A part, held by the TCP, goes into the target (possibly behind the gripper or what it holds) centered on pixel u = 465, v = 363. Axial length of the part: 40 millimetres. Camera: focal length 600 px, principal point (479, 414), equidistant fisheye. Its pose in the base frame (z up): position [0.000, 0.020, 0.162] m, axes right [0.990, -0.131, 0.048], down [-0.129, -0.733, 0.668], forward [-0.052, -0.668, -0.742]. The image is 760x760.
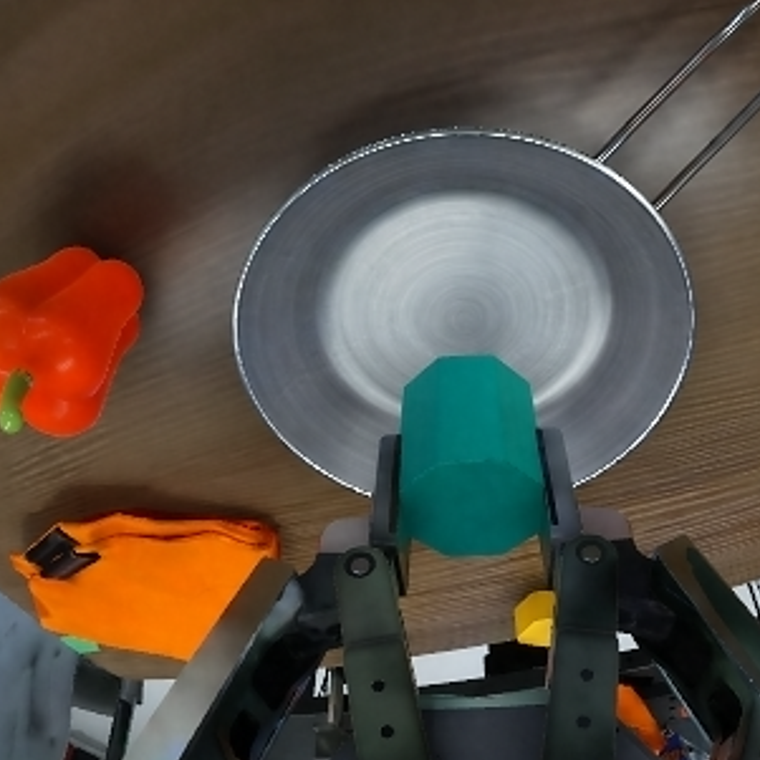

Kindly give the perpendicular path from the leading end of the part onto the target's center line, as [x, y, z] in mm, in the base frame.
[1.2, 12.2, 0.0]
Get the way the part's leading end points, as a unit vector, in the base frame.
[0.00, 0.00, -1.00]
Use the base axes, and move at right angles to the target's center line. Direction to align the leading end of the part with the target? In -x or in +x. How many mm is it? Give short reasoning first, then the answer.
Move right ≈ -0.1 mm, along [0.99, -0.11, 0.00]
Move away from the camera ≈ -12.2 mm, along [-0.11, -0.99, 0.00]
x: -0.1 × 0.99 + -12.2 × -0.11 = 1.2 mm
=> +x, 1.2 mm
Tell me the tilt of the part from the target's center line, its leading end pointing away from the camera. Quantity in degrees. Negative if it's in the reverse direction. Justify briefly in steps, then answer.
If it were straight, the part would be seen about 41° from end-on
It's seen about 41° from end-on
Its back end leans 41 - 41 = 0°
=> 0
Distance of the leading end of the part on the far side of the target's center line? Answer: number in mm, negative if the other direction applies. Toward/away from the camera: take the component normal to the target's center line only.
+12.2
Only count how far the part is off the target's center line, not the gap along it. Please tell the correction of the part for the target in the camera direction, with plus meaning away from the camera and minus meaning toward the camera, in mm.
-12.2 mm
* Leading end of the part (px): (467, 406)
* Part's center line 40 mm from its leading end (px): (472, 513)
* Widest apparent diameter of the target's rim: 447 px
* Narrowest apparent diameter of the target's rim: 367 px
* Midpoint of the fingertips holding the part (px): (469, 457)
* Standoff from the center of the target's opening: 4.9 mm
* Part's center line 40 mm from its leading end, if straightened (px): (473, 513)
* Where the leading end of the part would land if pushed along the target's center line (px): (467, 396)
